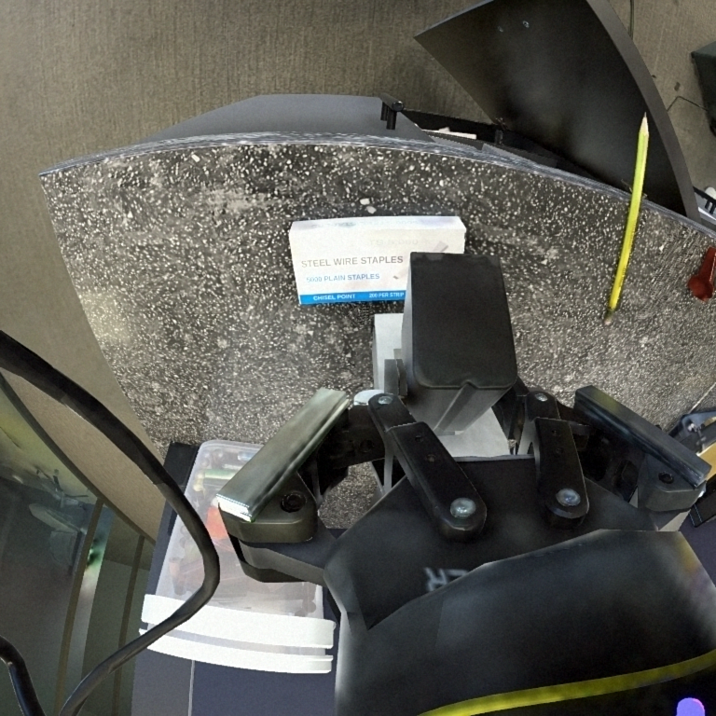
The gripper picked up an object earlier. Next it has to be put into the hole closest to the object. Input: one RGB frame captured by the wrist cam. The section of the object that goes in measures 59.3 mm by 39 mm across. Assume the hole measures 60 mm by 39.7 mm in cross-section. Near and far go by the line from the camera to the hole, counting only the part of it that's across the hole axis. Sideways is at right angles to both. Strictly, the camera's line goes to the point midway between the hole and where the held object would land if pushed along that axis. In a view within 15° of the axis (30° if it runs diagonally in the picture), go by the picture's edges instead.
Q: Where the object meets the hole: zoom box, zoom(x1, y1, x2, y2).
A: zoom(240, 180, 560, 500)
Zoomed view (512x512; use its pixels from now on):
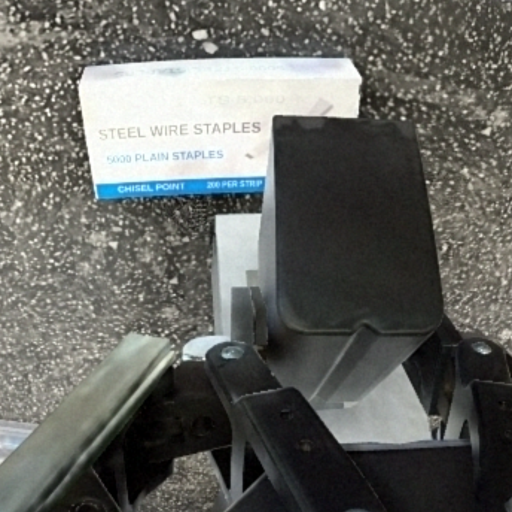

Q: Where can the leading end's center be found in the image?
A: (314, 319)

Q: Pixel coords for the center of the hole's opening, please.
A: (303, 335)

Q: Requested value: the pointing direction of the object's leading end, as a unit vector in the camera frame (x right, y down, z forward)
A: [0.05, 0.39, 0.92]

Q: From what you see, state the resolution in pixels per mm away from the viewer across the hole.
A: 2.4

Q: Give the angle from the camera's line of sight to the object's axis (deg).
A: 22 deg

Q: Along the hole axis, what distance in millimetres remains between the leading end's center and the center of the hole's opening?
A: 19.5 mm

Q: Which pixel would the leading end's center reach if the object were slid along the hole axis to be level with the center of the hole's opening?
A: (306, 344)

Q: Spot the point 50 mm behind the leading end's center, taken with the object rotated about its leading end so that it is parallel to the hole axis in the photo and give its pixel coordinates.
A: (339, 232)

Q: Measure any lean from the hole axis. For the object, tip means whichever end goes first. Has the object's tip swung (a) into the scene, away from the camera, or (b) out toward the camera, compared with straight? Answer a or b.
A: a

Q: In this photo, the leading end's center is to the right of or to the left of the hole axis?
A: right

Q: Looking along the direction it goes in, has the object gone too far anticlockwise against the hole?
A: No

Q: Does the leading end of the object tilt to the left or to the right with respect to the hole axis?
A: left

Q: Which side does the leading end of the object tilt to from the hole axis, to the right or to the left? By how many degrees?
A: left, 3 deg

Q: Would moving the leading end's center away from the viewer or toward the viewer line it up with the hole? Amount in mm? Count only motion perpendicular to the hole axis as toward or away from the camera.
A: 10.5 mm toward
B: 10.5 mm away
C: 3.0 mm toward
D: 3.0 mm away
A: D

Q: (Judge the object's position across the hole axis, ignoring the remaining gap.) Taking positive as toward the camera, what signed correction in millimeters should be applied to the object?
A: -3.0 mm

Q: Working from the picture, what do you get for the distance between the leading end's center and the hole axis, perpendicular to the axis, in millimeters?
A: 3.7 mm

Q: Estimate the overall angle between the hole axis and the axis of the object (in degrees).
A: 8 deg
